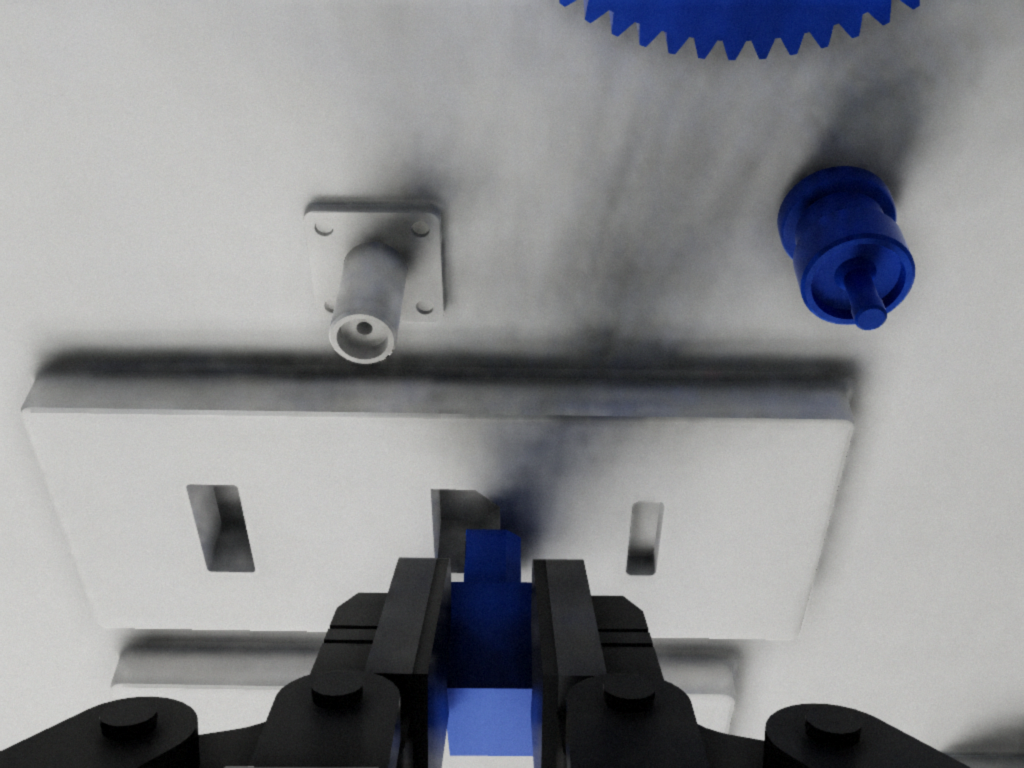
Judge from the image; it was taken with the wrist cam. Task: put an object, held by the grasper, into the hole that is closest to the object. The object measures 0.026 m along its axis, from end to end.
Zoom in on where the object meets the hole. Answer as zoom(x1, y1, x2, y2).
zoom(380, 390, 720, 730)
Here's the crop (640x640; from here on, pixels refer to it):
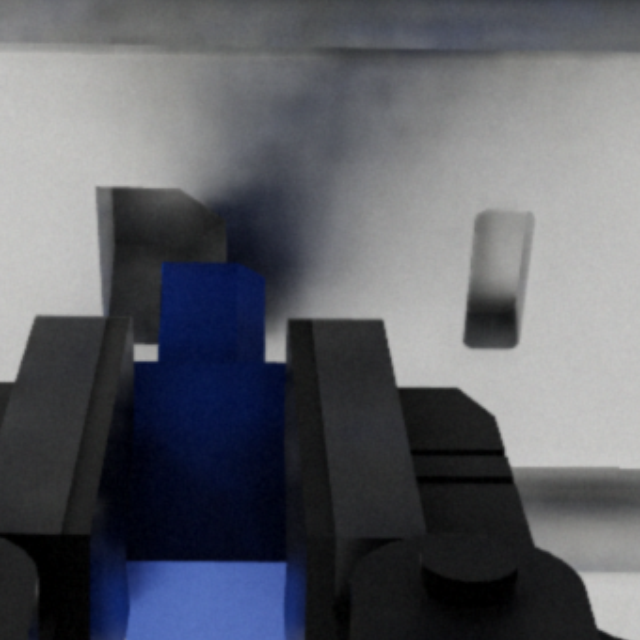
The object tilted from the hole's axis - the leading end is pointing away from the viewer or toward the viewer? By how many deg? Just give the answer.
toward, 8°
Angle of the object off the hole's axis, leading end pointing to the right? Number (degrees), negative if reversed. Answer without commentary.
-1
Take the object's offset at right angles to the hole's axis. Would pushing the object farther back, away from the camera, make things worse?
Yes
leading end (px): [215, 320]
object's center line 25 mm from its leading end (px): [208, 611]
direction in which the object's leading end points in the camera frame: [0.01, -0.75, 0.66]
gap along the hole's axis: 3 mm
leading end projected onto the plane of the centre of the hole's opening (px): [216, 293]
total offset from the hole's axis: 5 mm
